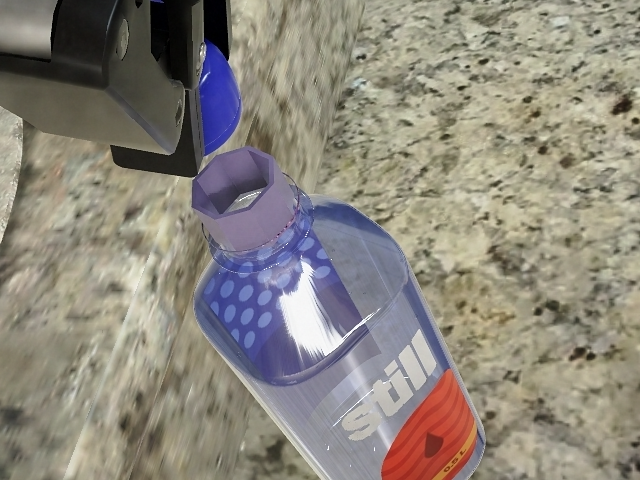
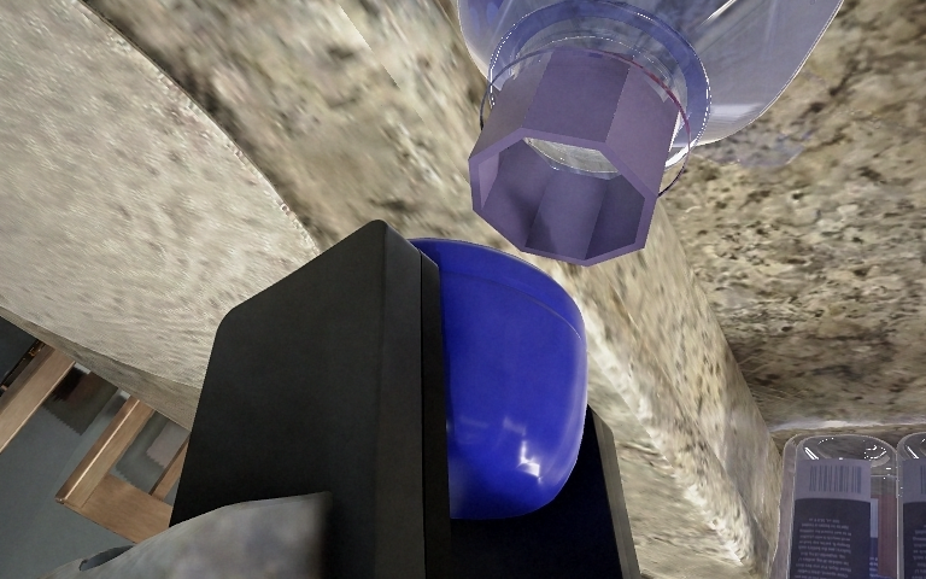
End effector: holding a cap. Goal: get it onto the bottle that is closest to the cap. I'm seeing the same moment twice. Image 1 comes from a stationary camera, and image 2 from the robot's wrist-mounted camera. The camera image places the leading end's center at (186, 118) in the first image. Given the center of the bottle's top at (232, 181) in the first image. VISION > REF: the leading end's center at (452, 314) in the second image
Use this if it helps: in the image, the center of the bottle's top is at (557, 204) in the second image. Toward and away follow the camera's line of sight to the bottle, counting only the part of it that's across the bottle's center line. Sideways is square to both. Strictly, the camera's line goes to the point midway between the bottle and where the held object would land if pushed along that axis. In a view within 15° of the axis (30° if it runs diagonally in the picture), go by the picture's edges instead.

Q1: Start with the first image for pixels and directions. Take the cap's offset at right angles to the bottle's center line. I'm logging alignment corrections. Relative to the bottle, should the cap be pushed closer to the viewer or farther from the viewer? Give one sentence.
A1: It should be pushed closer to the viewer.
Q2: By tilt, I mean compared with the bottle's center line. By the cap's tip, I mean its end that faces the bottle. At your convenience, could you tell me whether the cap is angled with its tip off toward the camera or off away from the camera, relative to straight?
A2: Away
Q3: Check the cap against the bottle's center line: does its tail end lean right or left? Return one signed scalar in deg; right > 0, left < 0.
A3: +4.2
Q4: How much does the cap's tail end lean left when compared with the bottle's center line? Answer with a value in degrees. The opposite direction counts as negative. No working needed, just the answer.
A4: -4.2
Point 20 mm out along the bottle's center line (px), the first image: (202, 133)
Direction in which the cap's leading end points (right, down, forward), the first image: [0.18, 0.50, 0.84]
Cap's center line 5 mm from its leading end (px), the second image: (445, 351)
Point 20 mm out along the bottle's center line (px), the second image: (513, 327)
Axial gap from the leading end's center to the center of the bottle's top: 21.2 mm
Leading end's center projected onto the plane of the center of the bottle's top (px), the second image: (505, 186)
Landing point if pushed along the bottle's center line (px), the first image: (219, 169)
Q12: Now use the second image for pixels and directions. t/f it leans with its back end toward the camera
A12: true
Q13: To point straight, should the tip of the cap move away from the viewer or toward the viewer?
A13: toward
